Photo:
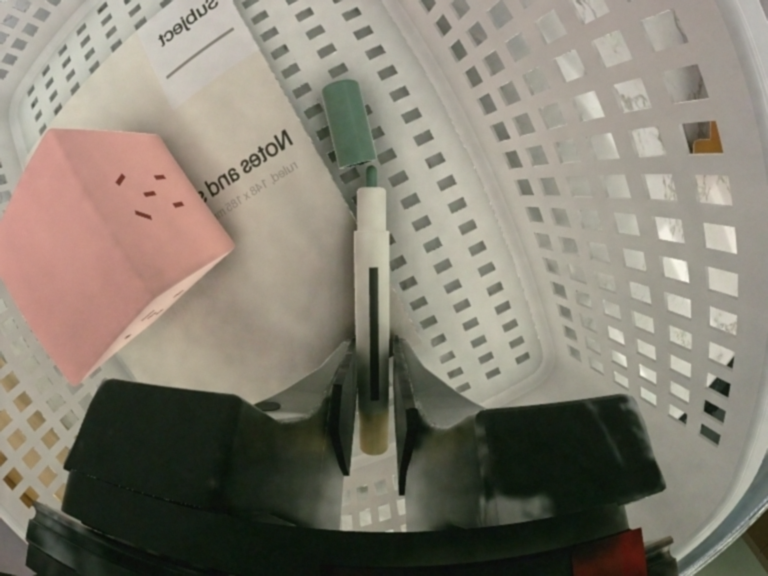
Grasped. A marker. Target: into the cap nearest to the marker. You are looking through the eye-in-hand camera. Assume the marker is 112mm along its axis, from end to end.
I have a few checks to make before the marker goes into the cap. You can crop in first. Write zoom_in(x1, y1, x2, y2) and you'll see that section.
zoom_in(300, 110, 440, 250)
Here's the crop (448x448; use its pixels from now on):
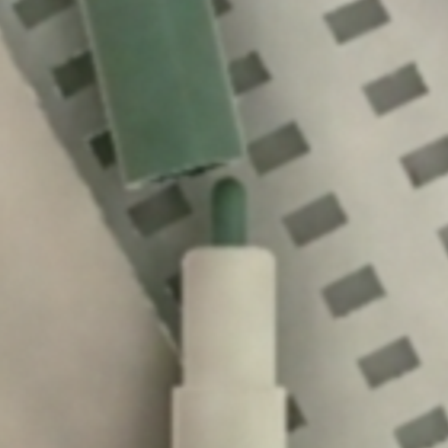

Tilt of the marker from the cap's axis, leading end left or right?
right

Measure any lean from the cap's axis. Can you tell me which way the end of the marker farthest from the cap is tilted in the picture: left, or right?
Left

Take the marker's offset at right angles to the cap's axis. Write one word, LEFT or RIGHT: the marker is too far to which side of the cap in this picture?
RIGHT

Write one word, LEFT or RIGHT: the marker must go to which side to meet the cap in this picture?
LEFT

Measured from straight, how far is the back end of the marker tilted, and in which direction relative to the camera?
5°, toward the camera

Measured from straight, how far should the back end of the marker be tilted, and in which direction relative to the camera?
5°, away from the camera

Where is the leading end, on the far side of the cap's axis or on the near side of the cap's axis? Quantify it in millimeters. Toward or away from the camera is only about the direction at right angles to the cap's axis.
Hard to tell from this view: somewhere between 7 mm to the near side and 12 mm to the far side. I'd look again from closer, or from another side.
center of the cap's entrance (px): [186, 172]
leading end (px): [228, 177]
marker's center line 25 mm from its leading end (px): [229, 405]
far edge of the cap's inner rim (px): [187, 176]
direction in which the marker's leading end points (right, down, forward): [0.00, -0.98, -0.19]
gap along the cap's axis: 2 mm
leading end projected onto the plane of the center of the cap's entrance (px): [225, 163]
